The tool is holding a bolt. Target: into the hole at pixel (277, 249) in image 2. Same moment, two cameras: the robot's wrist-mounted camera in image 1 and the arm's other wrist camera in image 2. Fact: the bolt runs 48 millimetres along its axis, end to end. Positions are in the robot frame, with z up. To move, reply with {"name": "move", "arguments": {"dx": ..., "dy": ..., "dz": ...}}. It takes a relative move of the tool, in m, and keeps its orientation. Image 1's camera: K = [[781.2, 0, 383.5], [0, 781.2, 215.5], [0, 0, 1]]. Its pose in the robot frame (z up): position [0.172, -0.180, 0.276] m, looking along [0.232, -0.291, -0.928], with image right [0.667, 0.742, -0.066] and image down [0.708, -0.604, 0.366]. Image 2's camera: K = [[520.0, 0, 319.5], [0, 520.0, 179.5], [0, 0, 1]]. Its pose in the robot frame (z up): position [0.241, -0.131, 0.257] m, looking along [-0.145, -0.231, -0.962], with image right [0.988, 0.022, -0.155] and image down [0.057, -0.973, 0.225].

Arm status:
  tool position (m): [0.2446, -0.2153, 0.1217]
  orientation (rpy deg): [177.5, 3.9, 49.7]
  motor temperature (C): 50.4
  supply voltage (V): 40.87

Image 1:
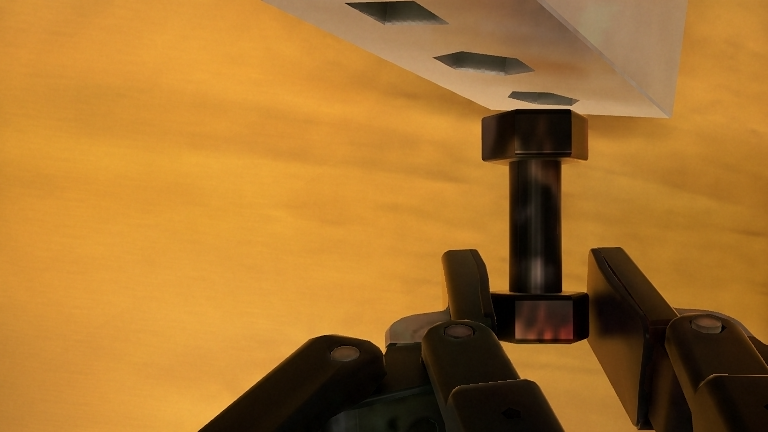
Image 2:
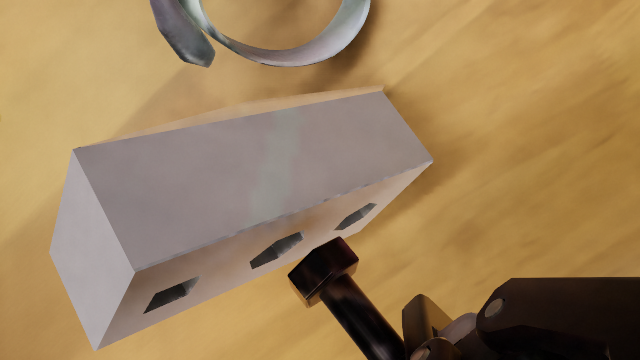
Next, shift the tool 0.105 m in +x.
{"name": "move", "arguments": {"dx": 0.1050, "dy": 0.0000, "dz": 0.0000}}
